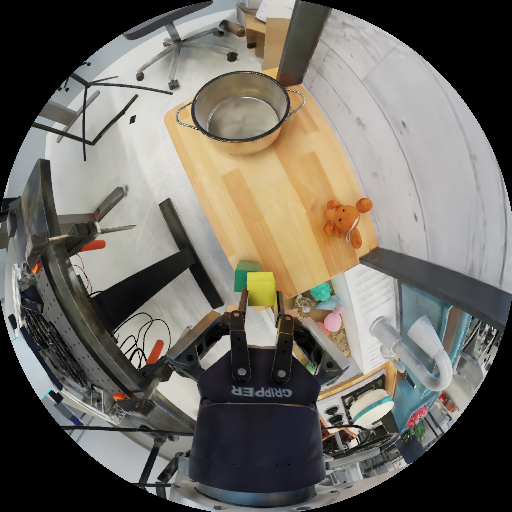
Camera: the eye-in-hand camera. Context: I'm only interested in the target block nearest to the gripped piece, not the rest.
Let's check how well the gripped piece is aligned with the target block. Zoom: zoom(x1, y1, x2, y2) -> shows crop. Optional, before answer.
zoom(210, 230, 310, 330)
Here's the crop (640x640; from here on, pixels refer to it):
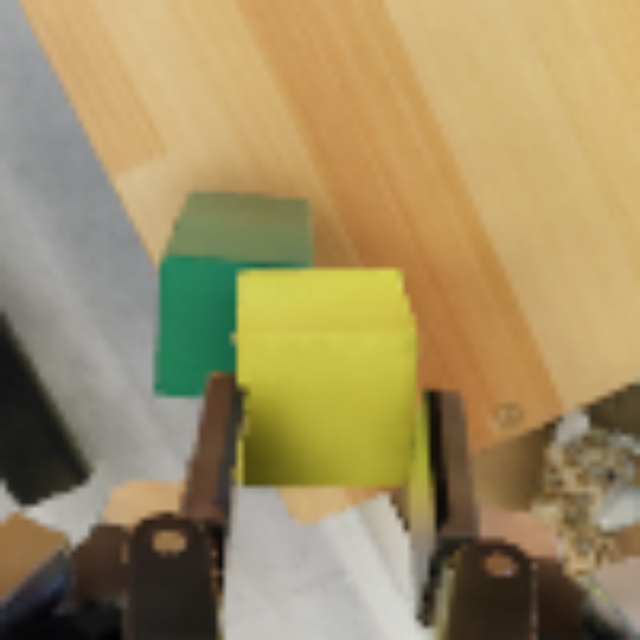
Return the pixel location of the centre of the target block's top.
x=231, y=333
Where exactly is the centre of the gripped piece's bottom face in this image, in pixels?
x=319, y=341
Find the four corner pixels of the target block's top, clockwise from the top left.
x=160, y=254, x=314, y=267, x=301, y=409, x=152, y=396
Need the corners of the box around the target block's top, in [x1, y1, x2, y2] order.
[152, 254, 314, 409]
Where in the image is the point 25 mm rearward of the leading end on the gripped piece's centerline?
x=325, y=402
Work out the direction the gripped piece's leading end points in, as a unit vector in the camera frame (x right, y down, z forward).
[-0.03, -0.27, 0.96]
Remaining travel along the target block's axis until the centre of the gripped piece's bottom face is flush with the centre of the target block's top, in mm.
Can't tell exactly at this size: probably 0 to 23 mm. A closer look would help.
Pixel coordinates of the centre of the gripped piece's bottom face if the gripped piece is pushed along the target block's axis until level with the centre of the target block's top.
x=318, y=332
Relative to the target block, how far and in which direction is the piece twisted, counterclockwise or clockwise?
It's twisted 5° counterclockwise.
